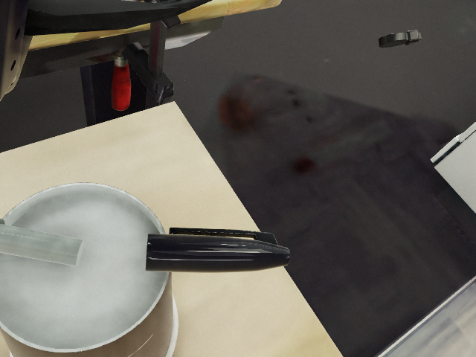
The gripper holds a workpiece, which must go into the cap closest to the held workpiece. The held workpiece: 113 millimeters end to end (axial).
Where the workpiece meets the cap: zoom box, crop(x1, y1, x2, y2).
crop(0, 127, 230, 357)
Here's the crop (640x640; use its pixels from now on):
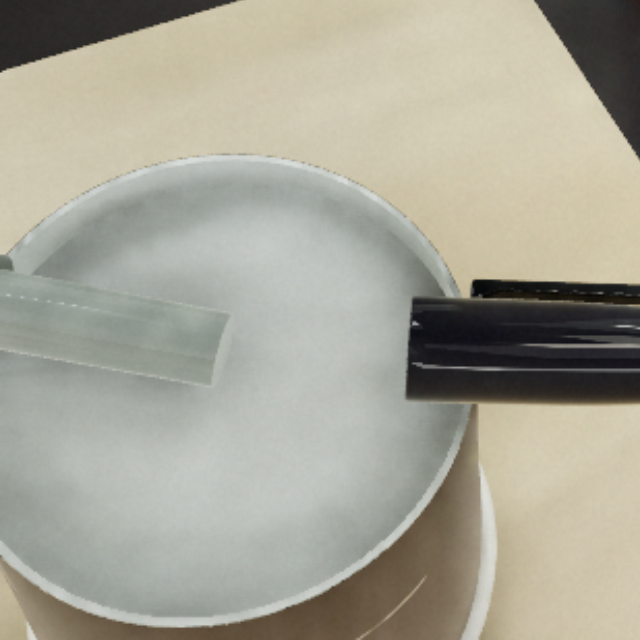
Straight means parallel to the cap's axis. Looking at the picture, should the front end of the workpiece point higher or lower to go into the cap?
higher
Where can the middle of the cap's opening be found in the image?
(407, 348)
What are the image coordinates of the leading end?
(223, 350)
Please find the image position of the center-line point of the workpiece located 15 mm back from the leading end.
(93, 326)
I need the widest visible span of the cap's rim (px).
86
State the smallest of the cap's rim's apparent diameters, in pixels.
0
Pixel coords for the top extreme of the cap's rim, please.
(410, 305)
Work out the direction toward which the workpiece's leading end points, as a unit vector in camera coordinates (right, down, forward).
[0.96, 0.22, 0.18]
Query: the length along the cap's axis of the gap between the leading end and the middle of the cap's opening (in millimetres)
22
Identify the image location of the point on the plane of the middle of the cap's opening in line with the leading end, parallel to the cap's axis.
(407, 355)
